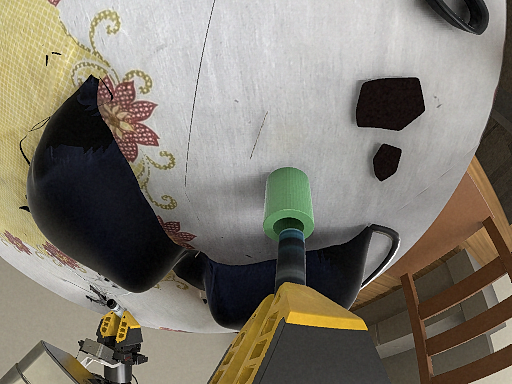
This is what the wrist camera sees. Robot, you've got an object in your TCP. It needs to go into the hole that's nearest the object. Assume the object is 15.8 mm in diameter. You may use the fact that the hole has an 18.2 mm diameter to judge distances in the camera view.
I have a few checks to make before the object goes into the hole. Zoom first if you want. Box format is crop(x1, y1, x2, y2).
crop(250, 200, 350, 300)
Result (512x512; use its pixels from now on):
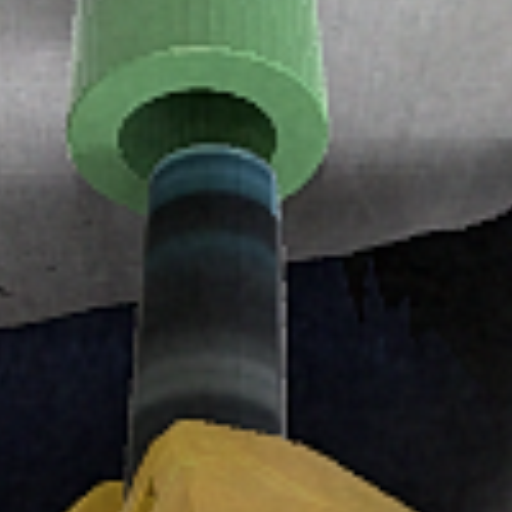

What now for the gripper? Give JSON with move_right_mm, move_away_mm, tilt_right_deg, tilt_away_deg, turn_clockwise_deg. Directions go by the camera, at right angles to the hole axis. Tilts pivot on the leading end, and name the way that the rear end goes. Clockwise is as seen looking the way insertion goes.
{"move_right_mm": -1.7, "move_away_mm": -5.0, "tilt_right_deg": 1, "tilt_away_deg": -1, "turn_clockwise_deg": 0}

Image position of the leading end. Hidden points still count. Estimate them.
(213, 184)

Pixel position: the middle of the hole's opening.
(197, 142)

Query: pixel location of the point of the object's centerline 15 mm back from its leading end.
(211, 293)

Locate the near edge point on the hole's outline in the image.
(196, 88)

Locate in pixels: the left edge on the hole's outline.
(117, 144)

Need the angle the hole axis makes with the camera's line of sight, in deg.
50

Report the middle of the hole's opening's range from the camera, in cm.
14.9 cm

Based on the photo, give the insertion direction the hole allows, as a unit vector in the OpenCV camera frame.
[0.08, -0.67, 0.74]

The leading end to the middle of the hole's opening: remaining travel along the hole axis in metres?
0.002 m

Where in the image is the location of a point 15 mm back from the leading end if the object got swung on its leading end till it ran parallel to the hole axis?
(214, 293)

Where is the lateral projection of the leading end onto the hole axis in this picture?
(197, 157)
